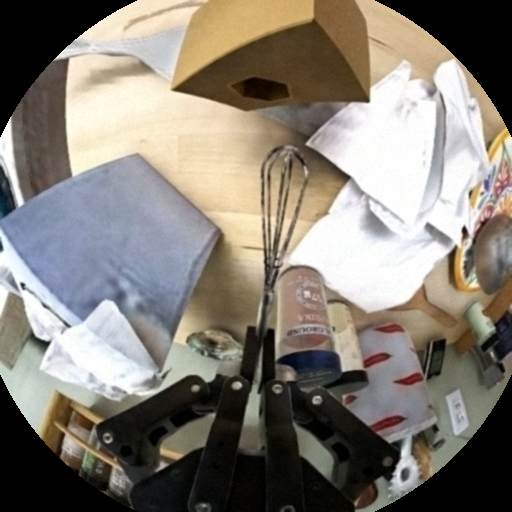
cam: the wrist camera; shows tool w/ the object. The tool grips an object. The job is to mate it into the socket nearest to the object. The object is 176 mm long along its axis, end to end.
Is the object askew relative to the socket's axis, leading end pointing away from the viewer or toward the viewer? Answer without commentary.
Toward

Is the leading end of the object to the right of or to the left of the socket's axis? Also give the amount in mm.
12.4 mm right

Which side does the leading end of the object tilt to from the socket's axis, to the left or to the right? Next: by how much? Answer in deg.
0.6° left

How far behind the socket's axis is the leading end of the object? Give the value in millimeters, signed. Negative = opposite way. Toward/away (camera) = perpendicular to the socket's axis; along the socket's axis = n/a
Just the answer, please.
-0.2

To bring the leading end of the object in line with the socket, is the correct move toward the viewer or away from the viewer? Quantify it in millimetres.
0.2 mm away
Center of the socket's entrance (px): (261, 90)
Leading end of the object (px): (289, 145)
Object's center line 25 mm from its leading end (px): (280, 210)
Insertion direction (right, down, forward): [0.11, -0.91, -0.40]
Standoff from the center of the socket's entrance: 21.2 mm
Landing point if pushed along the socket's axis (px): (295, 94)
